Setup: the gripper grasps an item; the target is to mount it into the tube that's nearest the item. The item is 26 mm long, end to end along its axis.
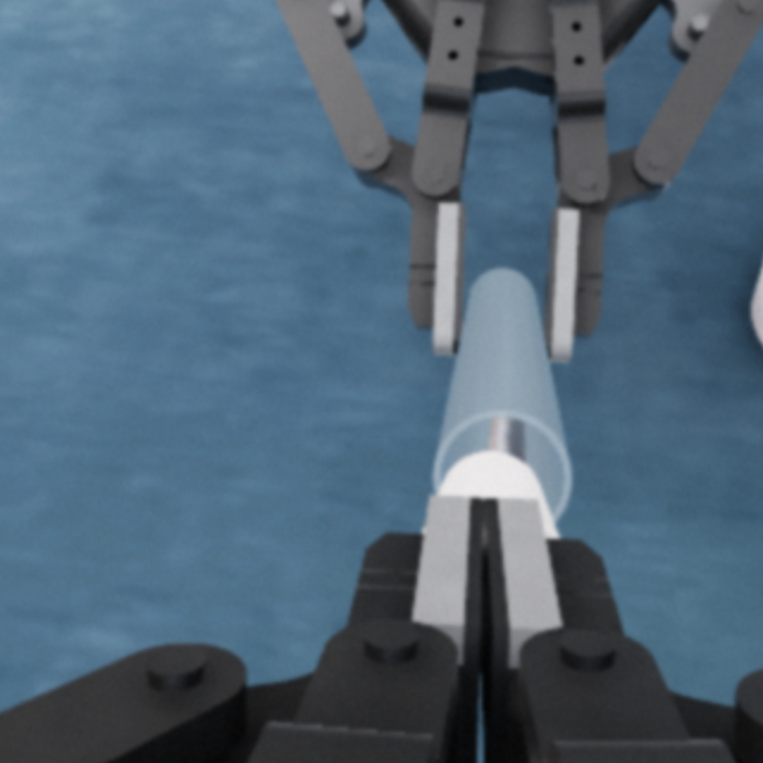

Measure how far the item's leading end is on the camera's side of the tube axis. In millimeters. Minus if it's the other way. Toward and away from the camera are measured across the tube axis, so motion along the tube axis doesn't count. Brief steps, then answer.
Leading end at (491, 497), tube at (502, 479)
Gap along the axis ≈ 4.1 mm
Pushed straight in, it lands at (491, 489)
Its miss has a component of 10.5 px further from the camera
Scale that way ≈ 6.5 px/mm
Offset = 10.5 / 6.5 = 1.6 mm
Answer: -1.6
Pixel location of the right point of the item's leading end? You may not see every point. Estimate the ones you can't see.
(543, 498)
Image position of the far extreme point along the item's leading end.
(491, 545)
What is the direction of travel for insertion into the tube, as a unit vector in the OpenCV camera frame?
[0.06, -0.05, 1.00]
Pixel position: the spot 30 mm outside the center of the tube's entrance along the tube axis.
(503, 545)
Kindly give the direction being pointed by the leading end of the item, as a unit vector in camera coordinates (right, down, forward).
[0.06, -0.18, 0.98]
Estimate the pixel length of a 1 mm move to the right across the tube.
6.6
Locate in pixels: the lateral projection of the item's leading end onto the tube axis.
(502, 487)
